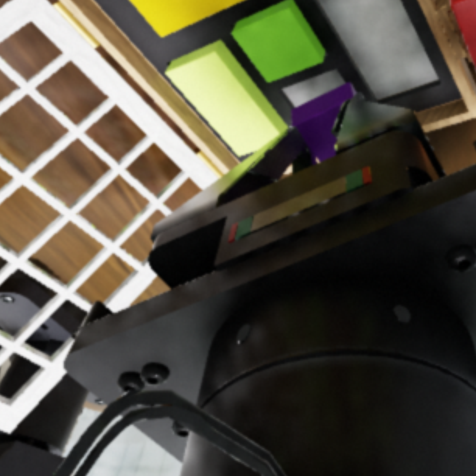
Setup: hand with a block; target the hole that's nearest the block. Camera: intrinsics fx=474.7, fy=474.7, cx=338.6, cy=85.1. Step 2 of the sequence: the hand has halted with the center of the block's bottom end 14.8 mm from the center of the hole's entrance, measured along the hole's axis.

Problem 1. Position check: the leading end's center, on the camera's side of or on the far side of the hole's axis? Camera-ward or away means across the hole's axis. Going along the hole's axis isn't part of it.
Camera's side
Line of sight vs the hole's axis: 41°
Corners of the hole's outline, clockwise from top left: (277, 90), (336, 68), (366, 116), (310, 134)
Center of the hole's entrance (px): (322, 103)
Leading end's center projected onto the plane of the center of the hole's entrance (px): (338, 94)
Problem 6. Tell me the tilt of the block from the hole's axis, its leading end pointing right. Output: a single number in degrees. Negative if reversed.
-11
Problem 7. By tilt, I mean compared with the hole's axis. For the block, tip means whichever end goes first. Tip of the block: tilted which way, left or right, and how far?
11° to the left
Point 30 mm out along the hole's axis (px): (314, 152)
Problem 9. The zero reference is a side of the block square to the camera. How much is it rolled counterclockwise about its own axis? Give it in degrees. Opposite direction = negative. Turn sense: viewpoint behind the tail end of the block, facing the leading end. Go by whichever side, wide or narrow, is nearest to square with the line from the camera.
21
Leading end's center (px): (335, 117)
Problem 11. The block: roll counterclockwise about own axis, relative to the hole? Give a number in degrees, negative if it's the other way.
0
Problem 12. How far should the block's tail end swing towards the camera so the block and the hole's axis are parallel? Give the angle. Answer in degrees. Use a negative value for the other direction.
-3
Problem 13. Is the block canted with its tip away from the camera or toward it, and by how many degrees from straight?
Tip away from the camera, 3°
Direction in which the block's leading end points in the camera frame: [-0.11, -0.59, 0.80]
